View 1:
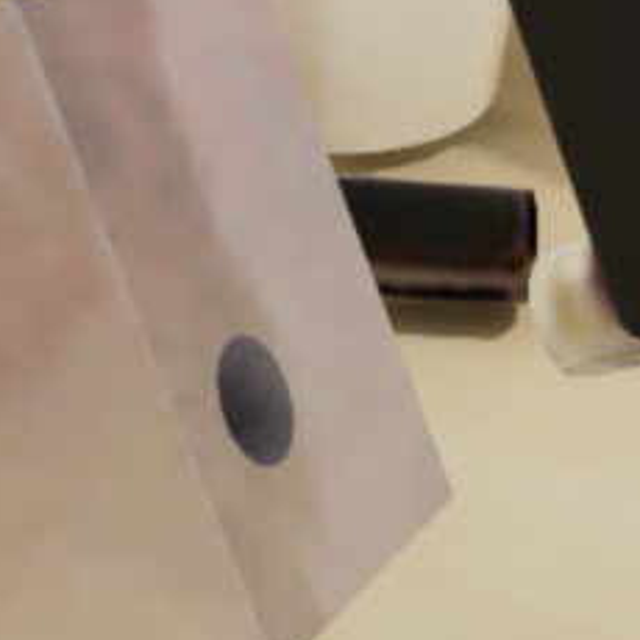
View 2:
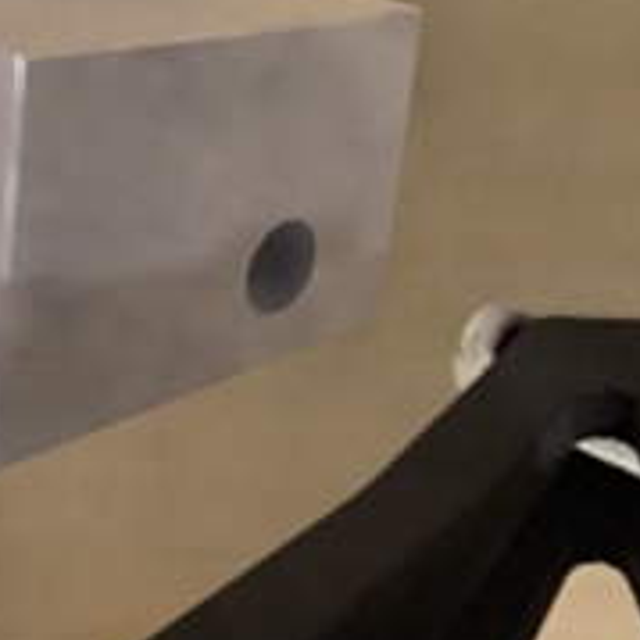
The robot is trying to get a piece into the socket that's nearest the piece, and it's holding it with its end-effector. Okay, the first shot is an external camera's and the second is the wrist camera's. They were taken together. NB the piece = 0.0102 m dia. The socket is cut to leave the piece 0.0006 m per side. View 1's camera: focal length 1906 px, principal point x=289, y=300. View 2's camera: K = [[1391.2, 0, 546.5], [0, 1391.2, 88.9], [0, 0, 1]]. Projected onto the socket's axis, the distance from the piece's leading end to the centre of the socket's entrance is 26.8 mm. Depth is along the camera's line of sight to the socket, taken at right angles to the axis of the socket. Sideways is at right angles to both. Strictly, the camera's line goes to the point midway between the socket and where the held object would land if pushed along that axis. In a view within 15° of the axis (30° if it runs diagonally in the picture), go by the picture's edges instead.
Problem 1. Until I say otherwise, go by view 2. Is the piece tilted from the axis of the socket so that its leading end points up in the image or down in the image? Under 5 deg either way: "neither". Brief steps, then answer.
Leading end at x=473, y=342
10 mm back along its center line: x=553, y=377
If it were straight, that would be at x=553, y=377
The difference has a component of 0.2 px down in the image
At about 10.1 px/mm, that's 0.2 / 10.1 = 0.0 mm
Its back end leans asin(0.0 / 10) = 0° that way
=> neither
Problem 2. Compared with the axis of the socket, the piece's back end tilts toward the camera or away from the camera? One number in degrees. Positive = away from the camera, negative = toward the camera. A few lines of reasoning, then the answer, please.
If it were straight, the piece would be seen about 61° from end-on
It's seen about 62° from end-on
Its back end leans 62 - 61 = 1° away from the camera, so its leading end points toward the camera
=> +1
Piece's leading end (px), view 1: x=545, y=321
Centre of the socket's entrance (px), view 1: x=256, y=400
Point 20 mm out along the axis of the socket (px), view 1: x=465, y=342
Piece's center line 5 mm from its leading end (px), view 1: x=604, y=305
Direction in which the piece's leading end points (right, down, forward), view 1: [-0.83, 0.25, 0.49]
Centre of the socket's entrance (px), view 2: x=282, y=267
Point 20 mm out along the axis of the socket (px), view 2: x=420, y=327
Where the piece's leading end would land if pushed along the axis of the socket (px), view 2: x=283, y=260
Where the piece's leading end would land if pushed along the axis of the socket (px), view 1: x=261, y=399
